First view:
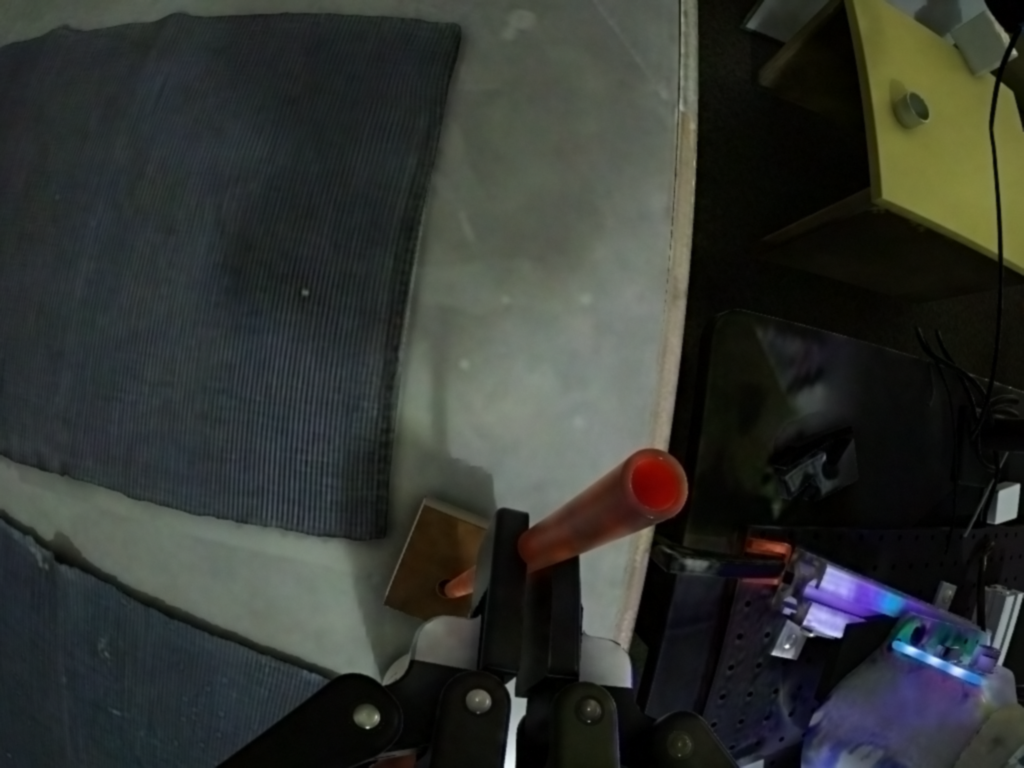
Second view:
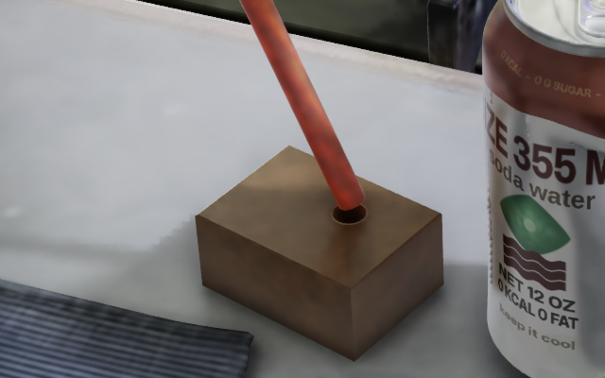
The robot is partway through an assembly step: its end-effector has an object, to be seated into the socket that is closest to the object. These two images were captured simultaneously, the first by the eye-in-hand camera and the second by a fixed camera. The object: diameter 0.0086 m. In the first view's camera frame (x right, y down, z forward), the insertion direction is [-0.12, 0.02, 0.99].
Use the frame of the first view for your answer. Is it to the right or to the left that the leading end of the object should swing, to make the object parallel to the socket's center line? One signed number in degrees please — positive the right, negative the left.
6
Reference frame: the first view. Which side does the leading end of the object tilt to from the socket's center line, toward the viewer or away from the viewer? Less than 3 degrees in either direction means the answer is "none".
Away
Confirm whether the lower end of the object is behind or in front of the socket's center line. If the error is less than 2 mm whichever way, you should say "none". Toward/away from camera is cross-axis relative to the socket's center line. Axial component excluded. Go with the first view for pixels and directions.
none
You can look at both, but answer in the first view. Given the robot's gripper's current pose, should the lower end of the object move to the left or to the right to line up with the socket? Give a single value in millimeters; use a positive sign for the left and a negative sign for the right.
2.9
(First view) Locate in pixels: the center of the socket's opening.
(447, 588)
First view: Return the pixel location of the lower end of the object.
(452, 589)
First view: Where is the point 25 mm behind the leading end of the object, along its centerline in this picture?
(458, 587)
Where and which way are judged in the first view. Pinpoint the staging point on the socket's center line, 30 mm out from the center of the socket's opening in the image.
(447, 610)
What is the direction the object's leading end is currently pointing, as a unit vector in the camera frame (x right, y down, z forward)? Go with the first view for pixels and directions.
[-0.21, 0.42, 0.88]
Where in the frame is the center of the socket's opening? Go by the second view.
(349, 213)
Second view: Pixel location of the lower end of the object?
(352, 202)
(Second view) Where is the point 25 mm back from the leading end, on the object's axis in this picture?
(319, 132)
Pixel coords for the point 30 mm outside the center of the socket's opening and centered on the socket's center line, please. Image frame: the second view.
(344, 132)
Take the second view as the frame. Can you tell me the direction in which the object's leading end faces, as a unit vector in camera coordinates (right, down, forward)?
[0.40, 0.83, 0.38]
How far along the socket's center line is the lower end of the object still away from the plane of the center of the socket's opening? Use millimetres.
1.7 mm
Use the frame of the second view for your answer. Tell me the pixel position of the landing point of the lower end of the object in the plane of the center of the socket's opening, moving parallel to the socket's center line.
(352, 207)
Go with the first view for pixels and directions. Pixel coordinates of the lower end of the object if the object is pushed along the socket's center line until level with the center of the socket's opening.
(452, 588)
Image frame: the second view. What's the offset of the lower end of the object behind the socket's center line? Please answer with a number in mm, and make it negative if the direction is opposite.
2.7
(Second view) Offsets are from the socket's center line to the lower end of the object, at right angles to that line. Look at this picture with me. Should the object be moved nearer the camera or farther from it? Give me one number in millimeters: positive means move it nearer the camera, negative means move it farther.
+2.7 mm
